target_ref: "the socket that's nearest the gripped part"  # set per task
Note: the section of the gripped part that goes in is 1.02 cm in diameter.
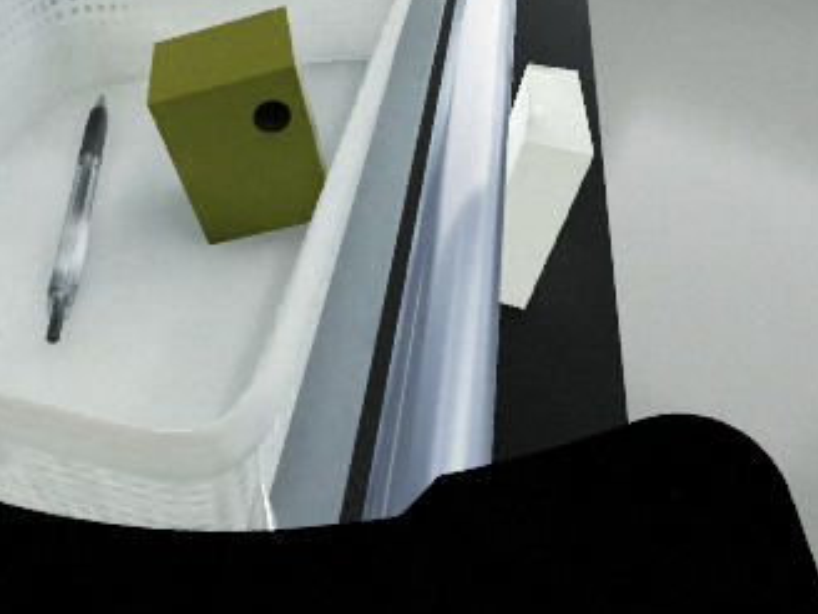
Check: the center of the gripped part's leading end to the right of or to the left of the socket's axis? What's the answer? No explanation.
Left
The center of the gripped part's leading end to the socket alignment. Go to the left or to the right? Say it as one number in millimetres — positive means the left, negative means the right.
-9.4
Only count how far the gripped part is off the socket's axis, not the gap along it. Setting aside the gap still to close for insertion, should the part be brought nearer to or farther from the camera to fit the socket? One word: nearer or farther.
nearer
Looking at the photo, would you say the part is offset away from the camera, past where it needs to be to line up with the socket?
Yes
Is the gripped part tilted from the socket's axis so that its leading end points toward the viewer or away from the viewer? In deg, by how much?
Hard to tell from this view: probably between 19° toward and 12° away. I'd look again from closer, or from another side.
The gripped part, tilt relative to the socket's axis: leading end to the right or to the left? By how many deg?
Hard to tell from this view: probably between 20° left and 10° right. I'd look again from closer, or from another side.
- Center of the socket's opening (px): (272, 117)
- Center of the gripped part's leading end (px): (259, 484)
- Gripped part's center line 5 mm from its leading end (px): (261, 509)
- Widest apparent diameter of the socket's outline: 39 px
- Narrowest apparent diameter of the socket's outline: 32 px
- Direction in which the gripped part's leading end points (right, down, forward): [-0.02, -0.69, 0.72]
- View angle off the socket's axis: 34°
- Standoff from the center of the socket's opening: 116.0 mm
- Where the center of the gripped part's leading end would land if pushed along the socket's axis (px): (242, 136)
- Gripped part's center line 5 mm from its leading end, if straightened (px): (261, 509)
